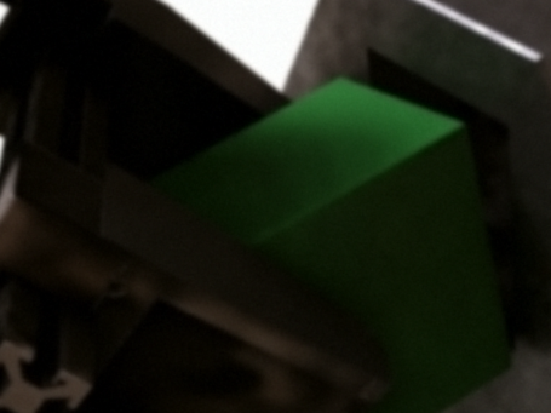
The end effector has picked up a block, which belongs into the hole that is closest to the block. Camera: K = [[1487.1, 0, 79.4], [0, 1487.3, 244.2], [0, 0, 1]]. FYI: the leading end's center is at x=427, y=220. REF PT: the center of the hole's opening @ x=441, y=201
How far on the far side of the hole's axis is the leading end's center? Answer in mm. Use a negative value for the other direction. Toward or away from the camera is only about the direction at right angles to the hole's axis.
1.5
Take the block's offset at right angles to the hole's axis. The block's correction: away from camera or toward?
Toward the camera.
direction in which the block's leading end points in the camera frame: [0.84, -0.46, 0.29]
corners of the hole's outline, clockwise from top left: x=366, y=45, x=508, y=126, x=515, y=352, x=387, y=261
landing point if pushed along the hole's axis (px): x=441, y=211
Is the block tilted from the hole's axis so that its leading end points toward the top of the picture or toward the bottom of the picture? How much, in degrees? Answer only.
down, 1 deg
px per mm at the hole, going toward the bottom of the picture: 7.5
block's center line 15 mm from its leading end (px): x=339, y=272
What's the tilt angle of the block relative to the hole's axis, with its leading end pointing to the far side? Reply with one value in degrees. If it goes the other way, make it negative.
0
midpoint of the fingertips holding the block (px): x=331, y=324
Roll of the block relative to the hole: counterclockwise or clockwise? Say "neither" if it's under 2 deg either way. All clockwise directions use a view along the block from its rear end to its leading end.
counterclockwise
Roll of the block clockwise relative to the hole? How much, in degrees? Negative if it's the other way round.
-11
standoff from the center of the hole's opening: 2.5 mm
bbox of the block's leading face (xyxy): [340, 75, 515, 367]
